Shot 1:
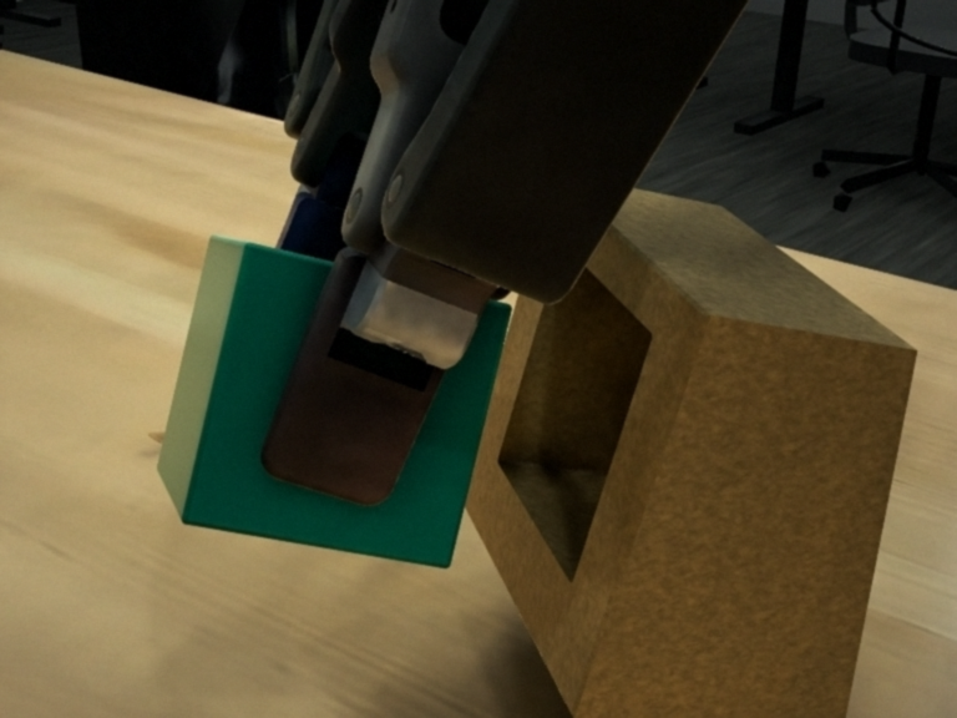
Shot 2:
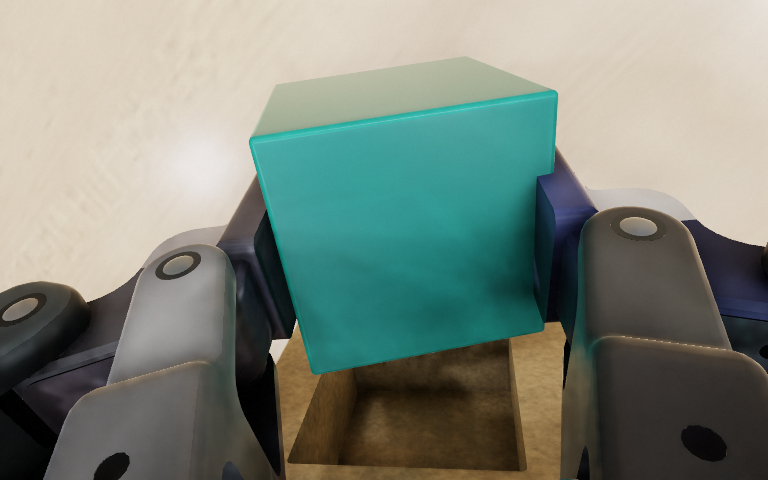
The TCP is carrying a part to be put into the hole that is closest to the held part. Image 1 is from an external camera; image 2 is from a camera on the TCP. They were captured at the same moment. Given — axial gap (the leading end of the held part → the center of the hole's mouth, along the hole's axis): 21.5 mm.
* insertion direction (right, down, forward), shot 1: [0.93, 0.14, 0.34]
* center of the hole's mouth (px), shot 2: (413, 379)
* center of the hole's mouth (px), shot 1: (566, 405)
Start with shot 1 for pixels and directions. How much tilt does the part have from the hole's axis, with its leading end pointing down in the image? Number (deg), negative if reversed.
+4
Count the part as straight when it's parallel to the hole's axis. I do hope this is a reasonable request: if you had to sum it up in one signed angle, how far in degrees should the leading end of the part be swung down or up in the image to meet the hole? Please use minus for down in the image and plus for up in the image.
+4°
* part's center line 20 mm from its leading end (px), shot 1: (336, 395)
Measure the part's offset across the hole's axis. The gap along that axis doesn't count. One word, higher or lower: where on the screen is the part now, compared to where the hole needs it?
lower
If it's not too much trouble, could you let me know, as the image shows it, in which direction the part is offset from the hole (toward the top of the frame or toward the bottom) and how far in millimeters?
Toward the bottom of the frame, 5.3 mm
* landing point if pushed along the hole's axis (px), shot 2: (420, 361)
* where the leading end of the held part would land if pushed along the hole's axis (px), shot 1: (554, 433)
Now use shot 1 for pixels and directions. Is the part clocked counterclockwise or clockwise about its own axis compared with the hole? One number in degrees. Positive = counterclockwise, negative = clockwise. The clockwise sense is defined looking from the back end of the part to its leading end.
+16
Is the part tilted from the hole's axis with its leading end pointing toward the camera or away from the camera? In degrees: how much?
1° toward
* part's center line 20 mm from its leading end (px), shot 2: (400, 208)
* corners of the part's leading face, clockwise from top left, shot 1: (439, 286), (514, 305), (450, 572), (385, 512)
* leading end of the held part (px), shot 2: (409, 287)
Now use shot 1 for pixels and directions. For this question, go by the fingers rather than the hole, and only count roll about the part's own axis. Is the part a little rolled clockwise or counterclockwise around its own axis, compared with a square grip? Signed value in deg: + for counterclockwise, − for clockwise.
+10
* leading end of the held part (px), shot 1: (444, 418)
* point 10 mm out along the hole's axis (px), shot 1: (515, 398)
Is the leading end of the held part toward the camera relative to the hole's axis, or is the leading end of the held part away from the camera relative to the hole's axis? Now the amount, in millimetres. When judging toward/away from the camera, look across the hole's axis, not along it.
3.5 mm away
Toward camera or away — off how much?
3.5 mm away from the camera.
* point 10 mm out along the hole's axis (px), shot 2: (407, 345)
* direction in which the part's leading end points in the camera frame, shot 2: [0.12, 0.87, 0.48]
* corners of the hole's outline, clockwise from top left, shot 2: (342, 321), (507, 317), (528, 473), (285, 463)
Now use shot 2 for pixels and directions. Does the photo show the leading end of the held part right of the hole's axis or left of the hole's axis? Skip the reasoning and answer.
right
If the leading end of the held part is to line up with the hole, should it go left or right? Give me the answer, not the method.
left
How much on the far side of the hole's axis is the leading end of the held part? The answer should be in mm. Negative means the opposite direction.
+5.9
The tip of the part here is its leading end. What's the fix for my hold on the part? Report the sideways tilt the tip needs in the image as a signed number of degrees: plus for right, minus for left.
2°
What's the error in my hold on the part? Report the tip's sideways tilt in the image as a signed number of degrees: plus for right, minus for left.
-2°
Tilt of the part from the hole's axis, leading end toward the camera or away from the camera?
away
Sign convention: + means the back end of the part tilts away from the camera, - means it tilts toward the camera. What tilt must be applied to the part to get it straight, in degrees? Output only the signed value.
+4
